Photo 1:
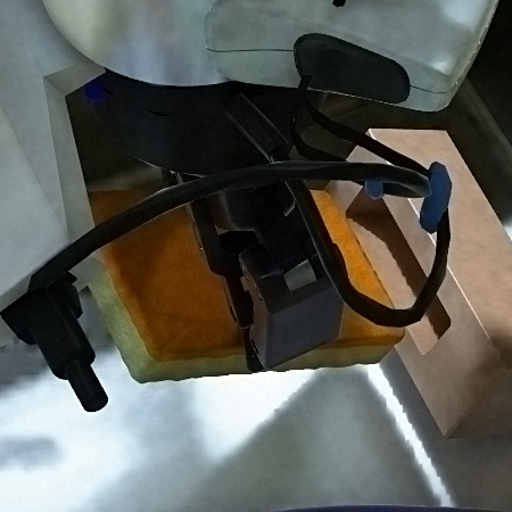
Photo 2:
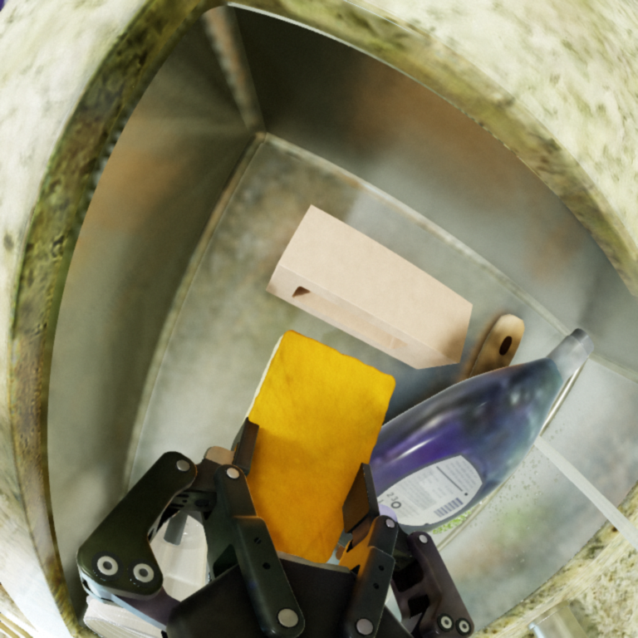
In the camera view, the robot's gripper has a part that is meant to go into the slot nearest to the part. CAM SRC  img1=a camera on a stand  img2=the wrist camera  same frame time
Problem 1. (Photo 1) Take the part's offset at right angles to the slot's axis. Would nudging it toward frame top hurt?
No
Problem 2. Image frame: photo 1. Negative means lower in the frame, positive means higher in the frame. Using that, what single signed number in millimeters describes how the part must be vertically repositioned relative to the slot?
+3 mm
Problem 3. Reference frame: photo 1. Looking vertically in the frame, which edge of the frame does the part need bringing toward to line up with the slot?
The top edge
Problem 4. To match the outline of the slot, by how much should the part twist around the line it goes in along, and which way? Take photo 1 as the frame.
Anticlockwise, 1.8°.
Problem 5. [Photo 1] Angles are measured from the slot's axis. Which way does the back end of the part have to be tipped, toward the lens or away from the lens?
Away from the lens
